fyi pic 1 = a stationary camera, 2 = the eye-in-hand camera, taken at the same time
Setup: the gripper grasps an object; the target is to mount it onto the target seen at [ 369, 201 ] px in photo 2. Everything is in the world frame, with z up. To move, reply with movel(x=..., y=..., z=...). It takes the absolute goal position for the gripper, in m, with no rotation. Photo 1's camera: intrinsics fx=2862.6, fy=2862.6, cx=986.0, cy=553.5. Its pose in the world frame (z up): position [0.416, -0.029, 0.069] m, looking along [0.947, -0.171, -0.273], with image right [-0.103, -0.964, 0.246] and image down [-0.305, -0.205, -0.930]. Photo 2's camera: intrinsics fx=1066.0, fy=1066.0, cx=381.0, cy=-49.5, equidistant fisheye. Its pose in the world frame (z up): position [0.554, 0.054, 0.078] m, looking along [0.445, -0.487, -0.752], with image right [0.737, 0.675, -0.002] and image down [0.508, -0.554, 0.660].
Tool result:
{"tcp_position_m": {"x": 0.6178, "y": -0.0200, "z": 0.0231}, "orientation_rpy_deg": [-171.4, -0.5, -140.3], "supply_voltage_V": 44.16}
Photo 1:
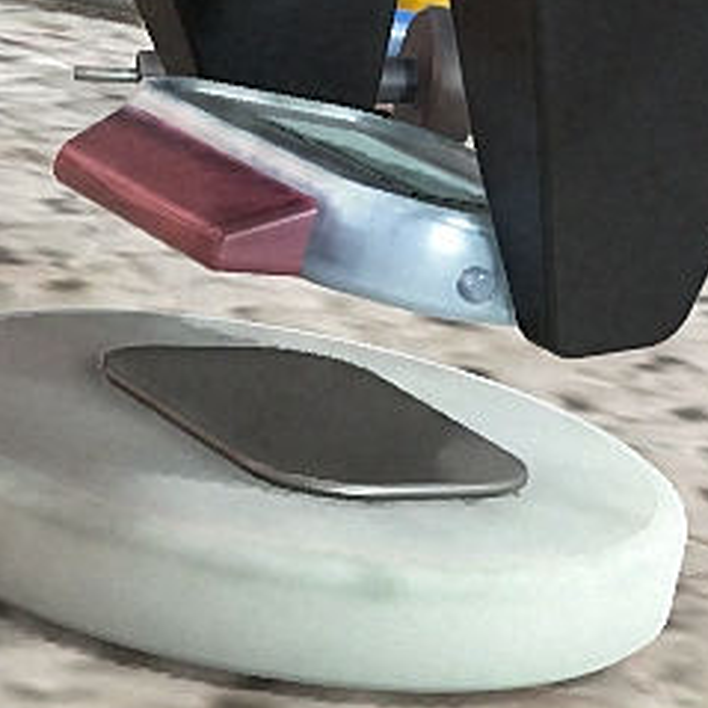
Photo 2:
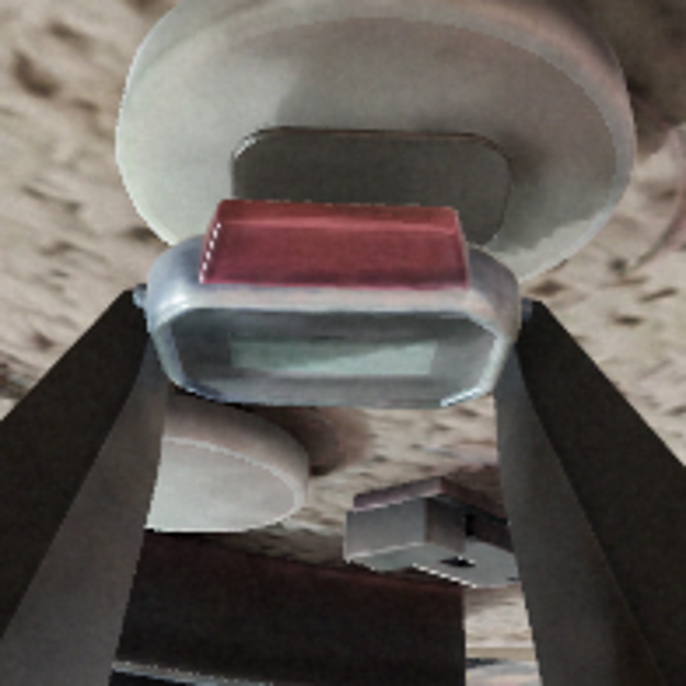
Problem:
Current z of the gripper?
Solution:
0.0231 m

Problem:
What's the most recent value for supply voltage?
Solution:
44.16 V

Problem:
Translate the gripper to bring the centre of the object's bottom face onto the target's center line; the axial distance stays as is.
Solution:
movel(x=0.6210, y=-0.0183, z=0.0231)
